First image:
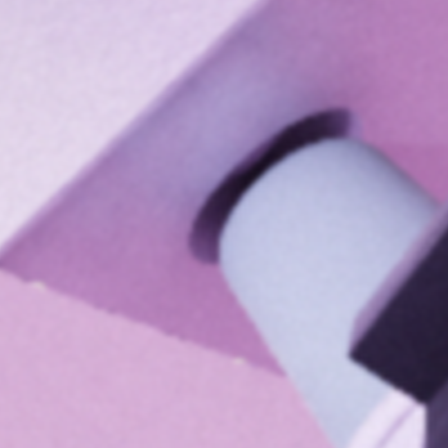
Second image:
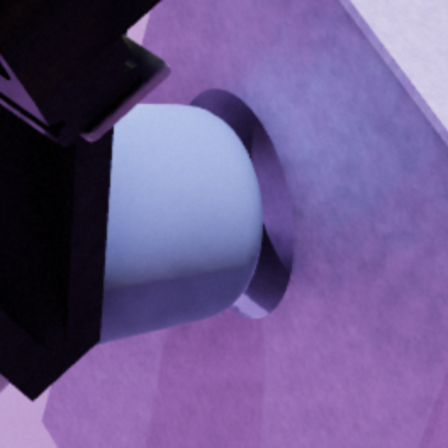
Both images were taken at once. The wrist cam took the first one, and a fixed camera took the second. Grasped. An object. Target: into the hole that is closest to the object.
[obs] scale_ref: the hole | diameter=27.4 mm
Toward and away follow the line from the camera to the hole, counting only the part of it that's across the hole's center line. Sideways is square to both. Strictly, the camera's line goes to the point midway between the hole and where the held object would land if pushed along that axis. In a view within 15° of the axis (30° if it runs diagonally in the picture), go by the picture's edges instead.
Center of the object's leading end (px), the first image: (296, 208)
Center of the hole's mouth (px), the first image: (276, 188)
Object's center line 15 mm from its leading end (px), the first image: (366, 289)
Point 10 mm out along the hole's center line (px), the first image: (325, 245)
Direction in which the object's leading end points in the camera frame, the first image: [-0.49, -0.67, 0.56]
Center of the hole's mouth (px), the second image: (232, 204)
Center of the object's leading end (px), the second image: (206, 210)
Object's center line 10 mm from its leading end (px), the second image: (136, 218)
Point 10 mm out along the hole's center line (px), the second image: (159, 220)
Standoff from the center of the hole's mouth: 4 mm
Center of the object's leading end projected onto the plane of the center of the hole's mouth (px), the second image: (234, 204)
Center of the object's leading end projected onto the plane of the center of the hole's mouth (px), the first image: (278, 187)
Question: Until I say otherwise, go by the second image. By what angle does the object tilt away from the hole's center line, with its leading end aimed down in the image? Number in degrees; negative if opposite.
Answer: 5
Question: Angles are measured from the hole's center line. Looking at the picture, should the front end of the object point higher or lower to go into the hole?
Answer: higher
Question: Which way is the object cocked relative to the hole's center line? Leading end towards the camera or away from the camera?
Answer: Away
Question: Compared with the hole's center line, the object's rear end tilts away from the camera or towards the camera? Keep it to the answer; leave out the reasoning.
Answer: Towards
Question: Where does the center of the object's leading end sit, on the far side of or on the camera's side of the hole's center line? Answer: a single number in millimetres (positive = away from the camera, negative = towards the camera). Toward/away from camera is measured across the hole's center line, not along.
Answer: 0
